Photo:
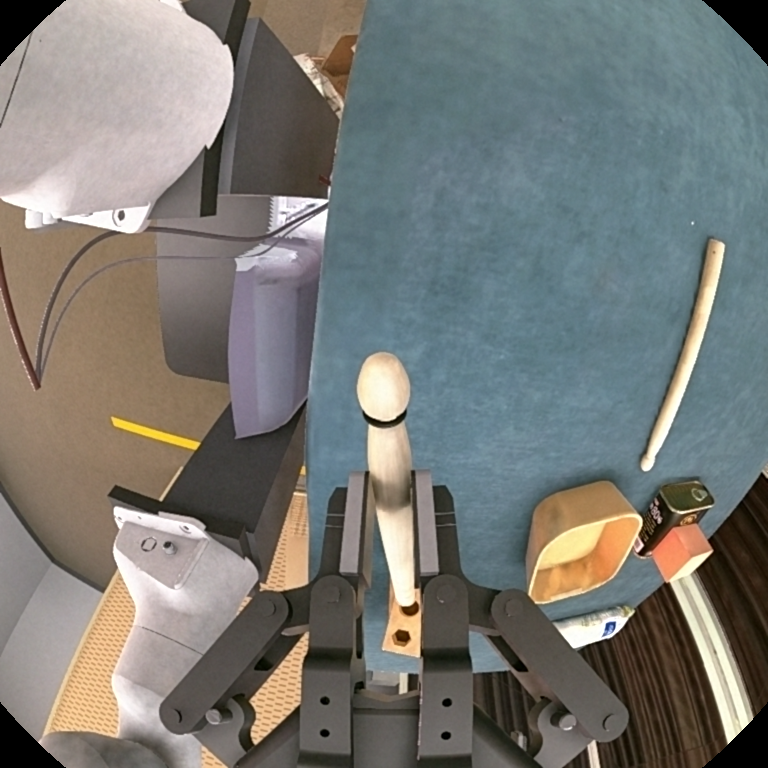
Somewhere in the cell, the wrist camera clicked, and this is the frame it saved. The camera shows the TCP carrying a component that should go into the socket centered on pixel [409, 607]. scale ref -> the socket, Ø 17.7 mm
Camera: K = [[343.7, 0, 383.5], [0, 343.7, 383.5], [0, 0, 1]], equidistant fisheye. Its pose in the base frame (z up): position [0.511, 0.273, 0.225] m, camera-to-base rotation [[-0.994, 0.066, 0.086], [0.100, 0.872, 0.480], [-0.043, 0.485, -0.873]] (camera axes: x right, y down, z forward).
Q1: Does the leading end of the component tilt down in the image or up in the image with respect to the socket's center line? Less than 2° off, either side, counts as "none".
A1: Down

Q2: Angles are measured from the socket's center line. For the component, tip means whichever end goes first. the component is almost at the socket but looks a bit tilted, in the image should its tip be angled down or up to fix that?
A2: its tip should be angled up.

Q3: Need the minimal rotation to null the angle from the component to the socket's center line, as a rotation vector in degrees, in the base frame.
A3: [-13, 1, 1]

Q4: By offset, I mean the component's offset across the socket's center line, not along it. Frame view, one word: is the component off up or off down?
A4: up

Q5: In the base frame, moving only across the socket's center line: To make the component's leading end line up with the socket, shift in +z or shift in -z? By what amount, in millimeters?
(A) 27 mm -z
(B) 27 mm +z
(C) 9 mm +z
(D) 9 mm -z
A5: C

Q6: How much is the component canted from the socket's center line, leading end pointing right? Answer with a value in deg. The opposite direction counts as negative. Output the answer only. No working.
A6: -1.4

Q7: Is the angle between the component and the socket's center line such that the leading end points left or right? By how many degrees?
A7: Left, 1.4°

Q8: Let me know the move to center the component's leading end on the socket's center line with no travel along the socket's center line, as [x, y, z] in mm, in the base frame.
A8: [-1.6, 4.4, 9.4]

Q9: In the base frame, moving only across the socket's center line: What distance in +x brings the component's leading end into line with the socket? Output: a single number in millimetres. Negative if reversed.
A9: -2

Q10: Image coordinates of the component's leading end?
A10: (405,596)

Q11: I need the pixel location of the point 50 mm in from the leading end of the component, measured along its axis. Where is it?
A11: (403,579)

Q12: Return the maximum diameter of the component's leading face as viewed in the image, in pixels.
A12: 21 px

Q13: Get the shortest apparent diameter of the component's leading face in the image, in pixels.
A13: 19 px

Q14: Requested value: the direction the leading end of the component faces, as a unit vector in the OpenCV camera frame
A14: [0.08, 0.75, 0.65]

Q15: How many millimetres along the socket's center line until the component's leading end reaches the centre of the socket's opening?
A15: Can't tell exactly when looking along the axis: roughly 0 to 26 mm. A look from the side would help.

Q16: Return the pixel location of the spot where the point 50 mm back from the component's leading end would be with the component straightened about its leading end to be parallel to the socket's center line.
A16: (401,595)

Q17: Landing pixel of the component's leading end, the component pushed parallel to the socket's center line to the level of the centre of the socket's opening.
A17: (406,596)
